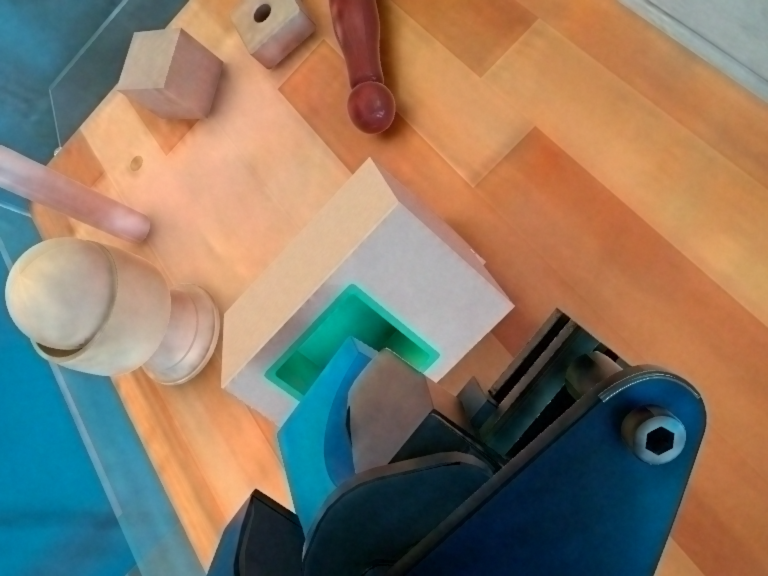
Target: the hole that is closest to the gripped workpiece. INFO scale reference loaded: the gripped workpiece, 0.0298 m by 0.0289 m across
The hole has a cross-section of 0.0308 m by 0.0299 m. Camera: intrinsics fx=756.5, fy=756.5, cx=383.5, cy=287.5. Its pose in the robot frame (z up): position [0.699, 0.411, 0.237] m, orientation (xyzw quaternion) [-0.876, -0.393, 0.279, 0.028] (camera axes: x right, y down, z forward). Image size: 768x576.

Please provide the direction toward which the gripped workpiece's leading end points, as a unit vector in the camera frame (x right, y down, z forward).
[-0.25, -0.35, 0.90]

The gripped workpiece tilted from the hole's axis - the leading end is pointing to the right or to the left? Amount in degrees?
5° left

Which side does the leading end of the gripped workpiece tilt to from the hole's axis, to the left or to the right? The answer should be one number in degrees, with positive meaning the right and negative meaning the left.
-5

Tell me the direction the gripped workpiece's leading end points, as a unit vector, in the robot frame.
[-0.83, -0.09, -0.55]

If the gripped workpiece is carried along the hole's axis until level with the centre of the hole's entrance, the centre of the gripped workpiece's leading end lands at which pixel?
[346, 359]

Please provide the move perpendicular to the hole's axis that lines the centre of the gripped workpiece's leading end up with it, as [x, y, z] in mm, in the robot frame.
[1.6, -0.1, -2.2]

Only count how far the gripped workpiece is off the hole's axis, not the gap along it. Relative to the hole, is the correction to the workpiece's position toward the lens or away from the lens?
Away from the lens

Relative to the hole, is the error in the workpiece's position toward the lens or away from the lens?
Toward the lens

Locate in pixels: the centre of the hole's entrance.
[353, 365]

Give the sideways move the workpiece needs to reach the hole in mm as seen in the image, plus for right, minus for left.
+1.4 mm

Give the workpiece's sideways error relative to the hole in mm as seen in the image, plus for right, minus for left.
-1.4 mm

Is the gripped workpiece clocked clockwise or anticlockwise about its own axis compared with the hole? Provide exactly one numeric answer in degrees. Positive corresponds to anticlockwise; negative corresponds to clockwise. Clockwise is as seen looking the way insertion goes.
+6

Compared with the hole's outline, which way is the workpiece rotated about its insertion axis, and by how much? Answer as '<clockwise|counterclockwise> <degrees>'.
counterclockwise 6

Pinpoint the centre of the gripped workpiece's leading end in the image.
[360, 410]

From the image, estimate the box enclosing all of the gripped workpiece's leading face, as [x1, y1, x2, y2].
[274, 333, 442, 481]

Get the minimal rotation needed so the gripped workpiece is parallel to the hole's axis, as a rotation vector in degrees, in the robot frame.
[3, -2, -4]

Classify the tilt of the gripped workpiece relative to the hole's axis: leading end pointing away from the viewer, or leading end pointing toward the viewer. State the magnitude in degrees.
1° away

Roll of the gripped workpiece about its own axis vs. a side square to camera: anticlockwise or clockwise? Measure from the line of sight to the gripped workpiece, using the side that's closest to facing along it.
Anticlockwise
